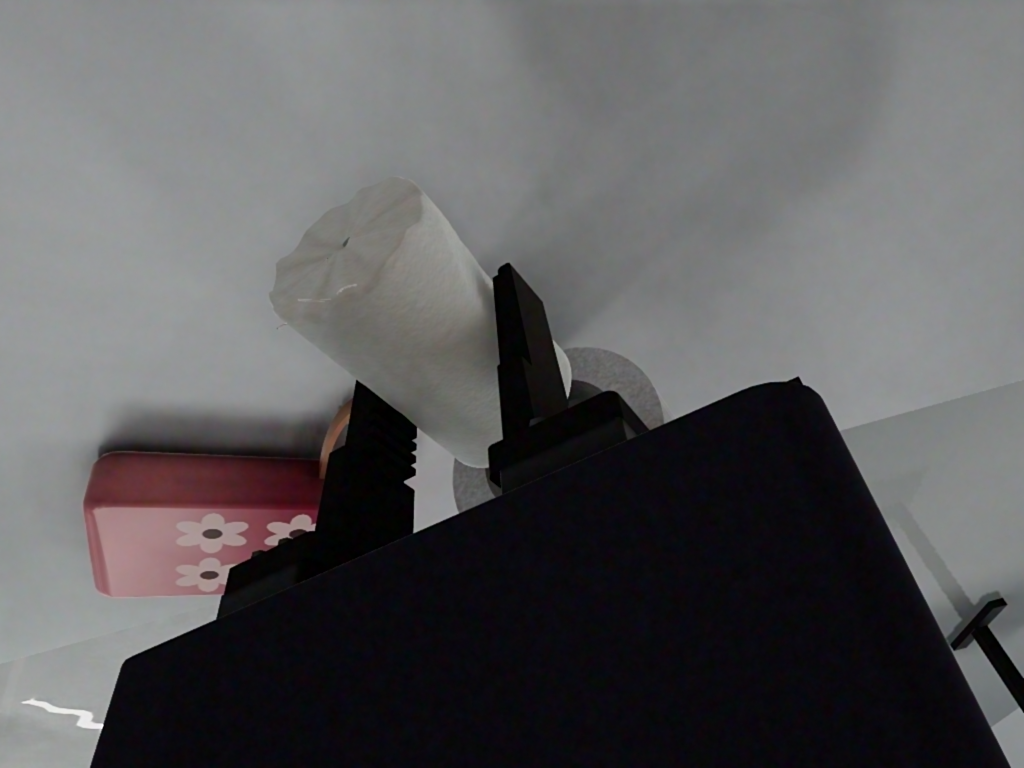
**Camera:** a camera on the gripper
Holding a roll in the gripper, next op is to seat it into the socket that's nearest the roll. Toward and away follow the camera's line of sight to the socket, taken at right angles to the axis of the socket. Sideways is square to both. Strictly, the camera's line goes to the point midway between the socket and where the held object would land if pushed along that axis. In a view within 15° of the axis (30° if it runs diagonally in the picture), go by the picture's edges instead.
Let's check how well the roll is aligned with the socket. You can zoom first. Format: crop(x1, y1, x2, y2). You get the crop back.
crop(260, 170, 690, 600)
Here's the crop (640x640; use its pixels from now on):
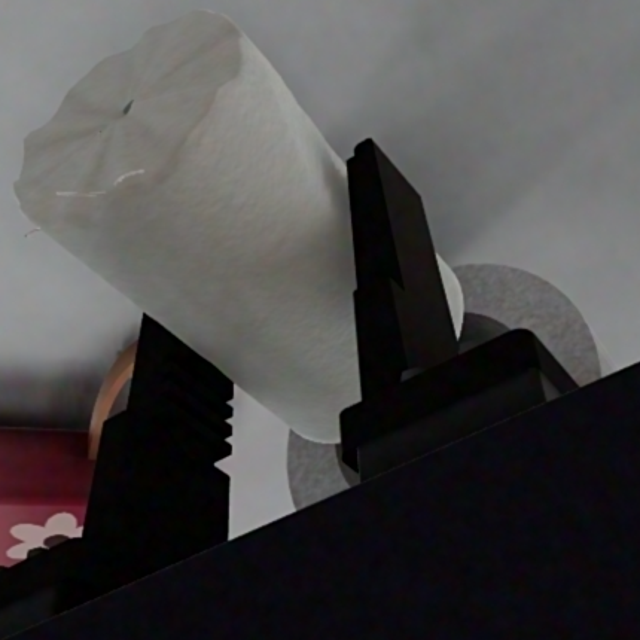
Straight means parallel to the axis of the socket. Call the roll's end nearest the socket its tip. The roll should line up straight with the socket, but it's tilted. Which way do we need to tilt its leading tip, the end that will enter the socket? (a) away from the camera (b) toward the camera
a
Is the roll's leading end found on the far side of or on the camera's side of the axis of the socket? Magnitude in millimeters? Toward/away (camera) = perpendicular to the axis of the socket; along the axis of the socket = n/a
camera's side, 0.1 mm
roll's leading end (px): (368, 345)
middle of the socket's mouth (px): (431, 409)
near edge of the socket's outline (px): (499, 475)
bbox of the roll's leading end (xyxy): [279, 255, 465, 445]
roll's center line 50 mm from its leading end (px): (196, 181)
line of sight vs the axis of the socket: 39°
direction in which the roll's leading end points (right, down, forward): [0.55, 0.55, 0.63]
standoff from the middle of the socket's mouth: 27.2 mm
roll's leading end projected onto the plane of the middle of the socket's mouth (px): (432, 408)
